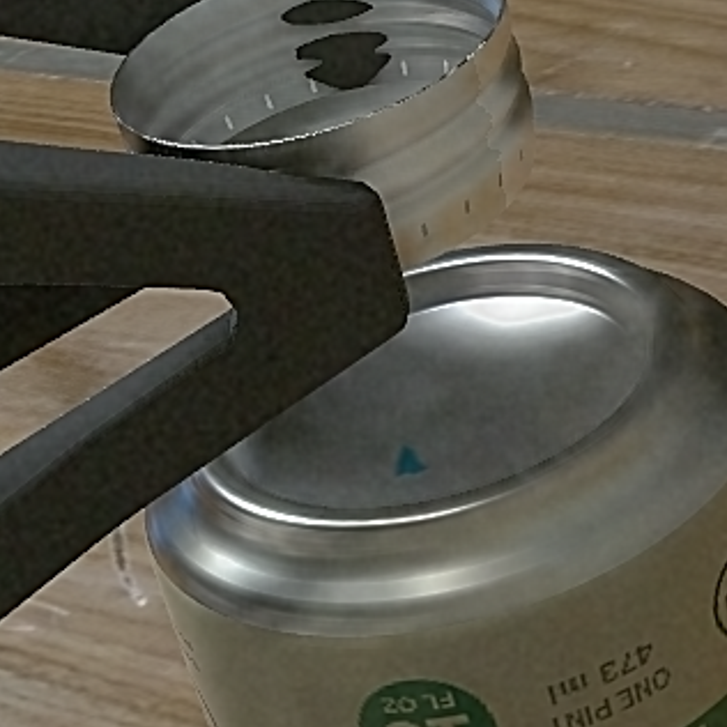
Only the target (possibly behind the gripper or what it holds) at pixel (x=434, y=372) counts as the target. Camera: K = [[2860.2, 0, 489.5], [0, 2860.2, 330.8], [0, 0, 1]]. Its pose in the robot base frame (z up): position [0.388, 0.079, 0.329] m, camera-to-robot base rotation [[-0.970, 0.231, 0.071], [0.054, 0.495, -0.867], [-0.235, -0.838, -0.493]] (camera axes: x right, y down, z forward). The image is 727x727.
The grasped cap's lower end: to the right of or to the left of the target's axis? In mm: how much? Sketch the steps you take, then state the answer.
Lower end at [352, 196], target at [434, 372]
Gap along the axis ≈ 21.8 mm
Pushed straight in, it lands at [408, 382]
Its miss has a component of 27.6 px to the left
Scale that way ≈ 9.89 px/mm
Offset = 27.6 / 9.89 = 2.8 mm
Answer: left, 2.8 mm
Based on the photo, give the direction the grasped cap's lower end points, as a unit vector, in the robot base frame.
[0.00, -0.02, -1.00]
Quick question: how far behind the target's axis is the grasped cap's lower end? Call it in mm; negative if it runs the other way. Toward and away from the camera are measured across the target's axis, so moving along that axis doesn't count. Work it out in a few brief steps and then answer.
Lower end at [352, 196], target at [434, 372]
Gap along the axis ≈ 21.8 mm
Pushed straight in, it lands at [408, 382]
Its miss has a component of 1.5 px toward the viewer
Scale that way ≈ 4.95 px/mm
Offset = 1.5 / 4.95 = 0.3 mm
Answer: -0.3
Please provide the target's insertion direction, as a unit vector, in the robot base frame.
[0.00, 0.00, -1.00]
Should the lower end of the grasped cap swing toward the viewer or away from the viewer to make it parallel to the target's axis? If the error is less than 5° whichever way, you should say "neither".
neither
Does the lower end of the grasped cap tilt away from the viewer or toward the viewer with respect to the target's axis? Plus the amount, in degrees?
away, 1°
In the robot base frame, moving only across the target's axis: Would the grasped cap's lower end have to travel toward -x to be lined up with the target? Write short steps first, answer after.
Move to the right ≈ 2.8 mm, along [-0.99, -0.11, 0.00]
Move away from the viewer ≈ 0.3 mm, along [0.11, -0.99, 0.00]
x: 2.8 × -0.99 + 0.3 × 0.11 = -2.7 mm
Answer: yes
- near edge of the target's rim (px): [469, 486]
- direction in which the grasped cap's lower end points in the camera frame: [0.23, 0.83, 0.51]
